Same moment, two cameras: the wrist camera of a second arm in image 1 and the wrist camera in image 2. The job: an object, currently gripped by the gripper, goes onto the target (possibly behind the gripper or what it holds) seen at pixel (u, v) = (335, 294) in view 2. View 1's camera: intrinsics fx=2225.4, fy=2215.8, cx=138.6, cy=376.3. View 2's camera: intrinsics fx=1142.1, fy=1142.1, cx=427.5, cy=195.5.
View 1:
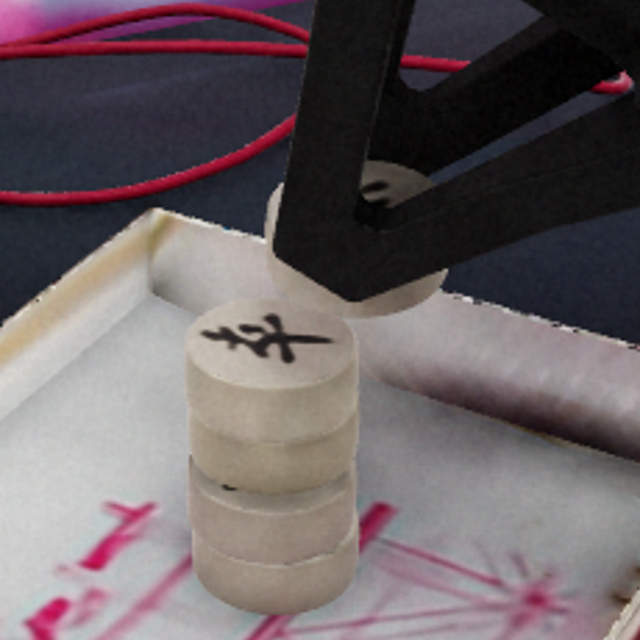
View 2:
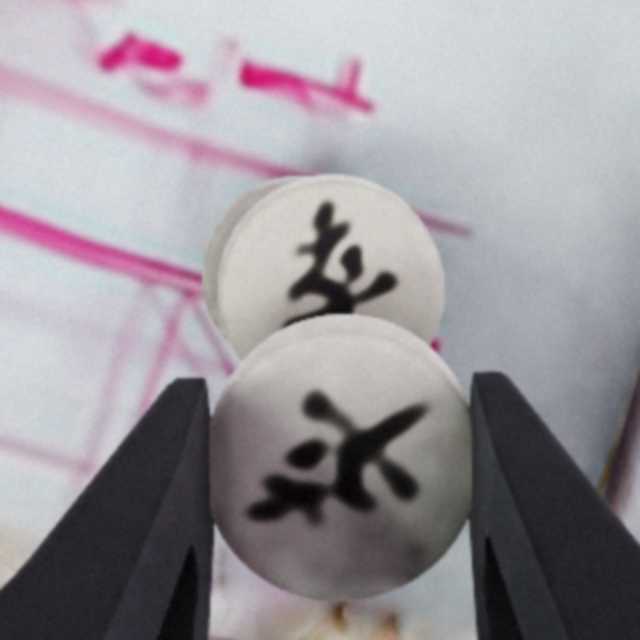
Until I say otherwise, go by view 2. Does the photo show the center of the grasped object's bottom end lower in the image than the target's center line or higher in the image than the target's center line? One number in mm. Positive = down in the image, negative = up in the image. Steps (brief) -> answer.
Leading end at [343, 438], target at [335, 294]
Gap along the axis ≈ 15.2 mm
Pushed straight on, it lands at [328, 401]
Its miss has a component of 106.4 px down in the image
Scale that way ≈ 8.51 px/mm
Offset = 106.4 / 8.51 = 12.5 mm
Answer: 12.5
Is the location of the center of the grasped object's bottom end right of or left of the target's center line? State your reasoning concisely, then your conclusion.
Leading end at [343, 438], target at [335, 294]
Gap along the axis ≈ 15.2 mm
Pushed straight on, it lands at [328, 401]
Its miss has a component of 7.0 px left
Scale that way ≈ 8.61 px/mm
Offset = 7.0 / 8.61 = 0.8 mm
Answer: Left
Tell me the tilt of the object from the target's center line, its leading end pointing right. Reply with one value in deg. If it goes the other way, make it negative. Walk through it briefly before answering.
Leading end at [343, 438]
10 mm back along its center line: [342, 467]
If it were straight, that would be at [354, 468]
The difference has a component of 12.2 px left
At about 10.54 px/mm, that's 12.2 / 10.54 = 1.2 mm
Its back end leans asin(1.2 / 10) = 7° that way, so its leading end points right
Answer: 7
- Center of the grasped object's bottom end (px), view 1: [357, 266]
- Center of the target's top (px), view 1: [271, 339]
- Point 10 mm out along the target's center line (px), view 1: [273, 282]
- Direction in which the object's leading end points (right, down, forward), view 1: [0.04, 0.77, 0.63]
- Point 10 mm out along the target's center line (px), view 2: [344, 309]
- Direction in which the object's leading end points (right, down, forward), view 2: [-0.07, -0.07, 1.00]
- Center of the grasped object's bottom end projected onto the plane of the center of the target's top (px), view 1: [352, 353]
